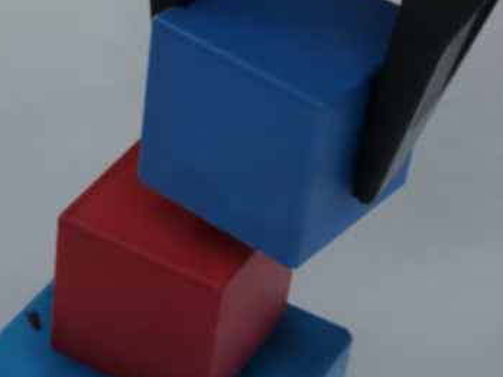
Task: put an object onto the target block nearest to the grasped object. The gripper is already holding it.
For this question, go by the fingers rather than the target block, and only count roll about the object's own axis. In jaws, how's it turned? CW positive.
+11°

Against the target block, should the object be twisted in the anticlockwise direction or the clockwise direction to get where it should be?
anticlockwise

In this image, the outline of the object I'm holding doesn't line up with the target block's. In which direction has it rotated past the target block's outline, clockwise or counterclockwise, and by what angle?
Clockwise, 10°.

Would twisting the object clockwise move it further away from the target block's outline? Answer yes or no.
Yes

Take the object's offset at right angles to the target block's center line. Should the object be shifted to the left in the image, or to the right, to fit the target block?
It should be shifted to the left.

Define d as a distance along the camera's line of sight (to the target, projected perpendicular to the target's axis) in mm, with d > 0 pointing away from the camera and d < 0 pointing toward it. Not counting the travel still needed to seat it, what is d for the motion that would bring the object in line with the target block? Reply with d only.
3.9

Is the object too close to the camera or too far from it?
Too close
